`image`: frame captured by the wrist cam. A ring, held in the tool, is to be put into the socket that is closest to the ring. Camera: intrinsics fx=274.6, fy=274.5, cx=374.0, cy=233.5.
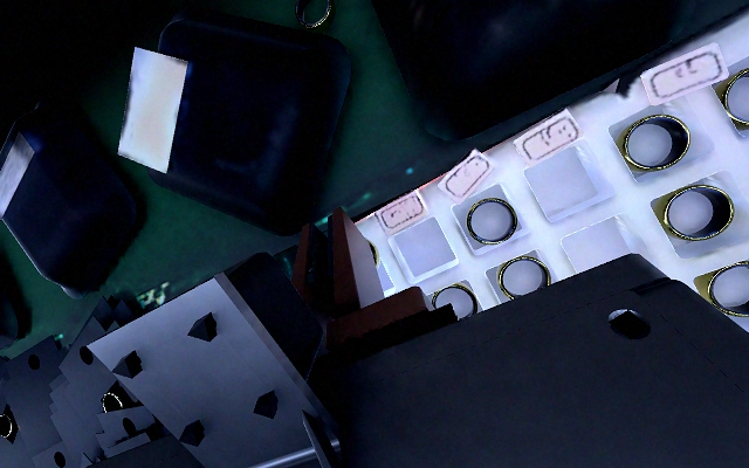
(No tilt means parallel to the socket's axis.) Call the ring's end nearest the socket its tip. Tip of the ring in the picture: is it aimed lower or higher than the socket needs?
lower
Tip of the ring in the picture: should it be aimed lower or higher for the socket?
higher
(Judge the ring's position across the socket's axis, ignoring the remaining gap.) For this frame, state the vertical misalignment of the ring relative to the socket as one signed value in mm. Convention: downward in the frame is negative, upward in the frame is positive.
+11.5 mm
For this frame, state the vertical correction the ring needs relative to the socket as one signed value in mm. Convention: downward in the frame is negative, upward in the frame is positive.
-11.5 mm
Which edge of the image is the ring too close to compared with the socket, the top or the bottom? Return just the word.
top
